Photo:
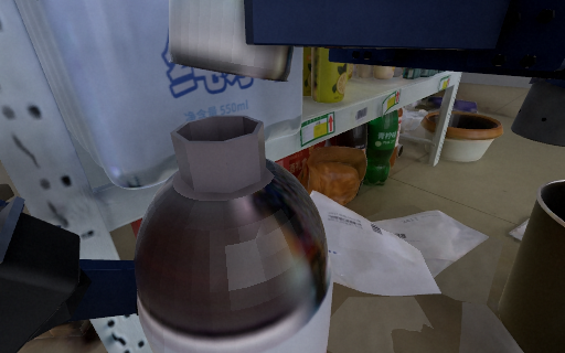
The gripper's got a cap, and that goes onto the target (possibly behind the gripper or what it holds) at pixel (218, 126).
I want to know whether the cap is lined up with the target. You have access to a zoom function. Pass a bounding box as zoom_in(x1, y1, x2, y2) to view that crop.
zoom_in(120, 0, 350, 230)
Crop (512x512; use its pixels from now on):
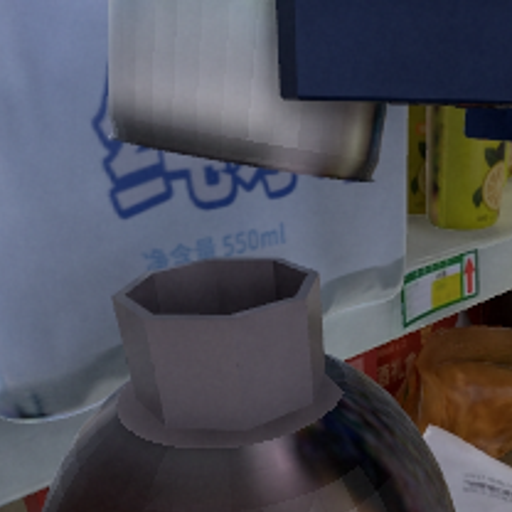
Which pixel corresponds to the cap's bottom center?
(248, 159)
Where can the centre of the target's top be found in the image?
(219, 283)
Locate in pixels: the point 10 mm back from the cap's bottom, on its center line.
(256, 68)
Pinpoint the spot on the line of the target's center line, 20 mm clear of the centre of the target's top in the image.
(195, 114)
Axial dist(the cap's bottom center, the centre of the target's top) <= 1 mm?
no
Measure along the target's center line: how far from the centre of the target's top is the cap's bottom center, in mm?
15 mm
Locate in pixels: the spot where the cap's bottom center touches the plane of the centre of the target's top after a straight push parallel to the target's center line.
(261, 275)
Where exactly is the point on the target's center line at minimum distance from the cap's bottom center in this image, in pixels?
(202, 163)
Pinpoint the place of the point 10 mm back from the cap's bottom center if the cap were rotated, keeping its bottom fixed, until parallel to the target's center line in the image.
(238, 67)
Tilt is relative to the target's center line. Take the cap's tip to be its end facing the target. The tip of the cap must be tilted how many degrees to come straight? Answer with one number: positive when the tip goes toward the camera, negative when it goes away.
-4°
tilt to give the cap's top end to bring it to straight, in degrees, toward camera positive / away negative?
+4°
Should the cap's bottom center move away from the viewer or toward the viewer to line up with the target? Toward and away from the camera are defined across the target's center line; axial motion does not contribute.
toward
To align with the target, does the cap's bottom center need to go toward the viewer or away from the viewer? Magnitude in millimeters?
2 mm toward
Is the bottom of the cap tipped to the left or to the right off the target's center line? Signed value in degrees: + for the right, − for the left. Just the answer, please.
-12
